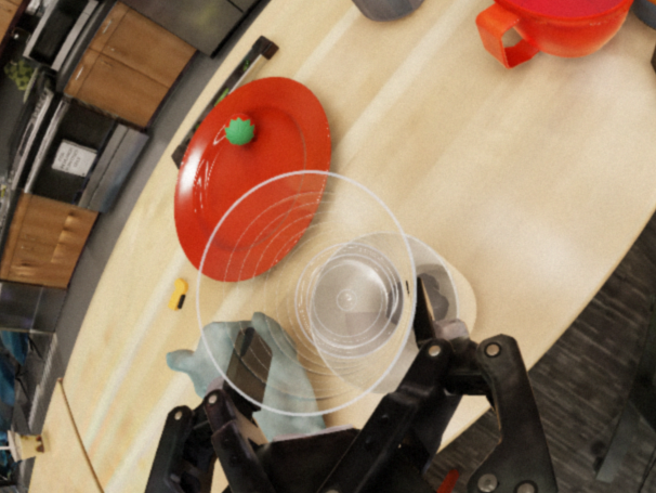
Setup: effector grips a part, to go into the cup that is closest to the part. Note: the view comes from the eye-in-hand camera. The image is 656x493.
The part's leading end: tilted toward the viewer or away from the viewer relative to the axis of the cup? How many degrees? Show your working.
Leading end at (349, 300)
50 mm back along its center line: (308, 293)
If it were straight, that would be at (293, 298)
The difference has a component of 13.8 px toward the viewer
At about 1.92 px/mm, that's 13.8 / 1.92 = 7.2 mm
Its back end leans asin(7.2 / 50) = 8° that way, so its leading end points away from the viewer
=> 8° away
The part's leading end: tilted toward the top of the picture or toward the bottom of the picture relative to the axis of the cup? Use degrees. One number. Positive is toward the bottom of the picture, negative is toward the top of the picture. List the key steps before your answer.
Leading end at (349, 300)
50 mm back along its center line: (308, 293)
If it were straight, that would be at (293, 298)
The difference has a component of 5.0 px toward the top of the picture
At about 2.36 px/mm, that's 5.0 / 2.36 = 2.1 mm
Its back end leans asin(2.1 / 50) = 2° that way, so its leading end points toward the bottom of the picture
=> 2
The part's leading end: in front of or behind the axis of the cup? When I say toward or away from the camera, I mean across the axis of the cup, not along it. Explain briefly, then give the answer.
Leading end at (349, 300), cup at (377, 312)
Gap along the axis ≈ 24.8 mm
Pushed straight in, it lands at (368, 301)
Its miss has a component of 9.0 px away from the viewer
Scale that way ≈ 1.53 px/mm
Offset = 9.0 / 1.53 = 5.9 mm
=> Behind
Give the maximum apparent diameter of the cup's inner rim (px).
158
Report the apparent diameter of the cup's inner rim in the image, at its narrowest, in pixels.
145
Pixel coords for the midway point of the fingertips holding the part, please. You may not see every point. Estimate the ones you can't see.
(332, 303)
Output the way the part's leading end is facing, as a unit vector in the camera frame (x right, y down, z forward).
[0.37, 0.19, 0.91]
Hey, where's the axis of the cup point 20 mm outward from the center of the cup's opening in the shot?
(362, 312)
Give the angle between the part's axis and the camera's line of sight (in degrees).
20
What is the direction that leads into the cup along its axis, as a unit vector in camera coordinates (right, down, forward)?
[0.50, 0.15, 0.86]
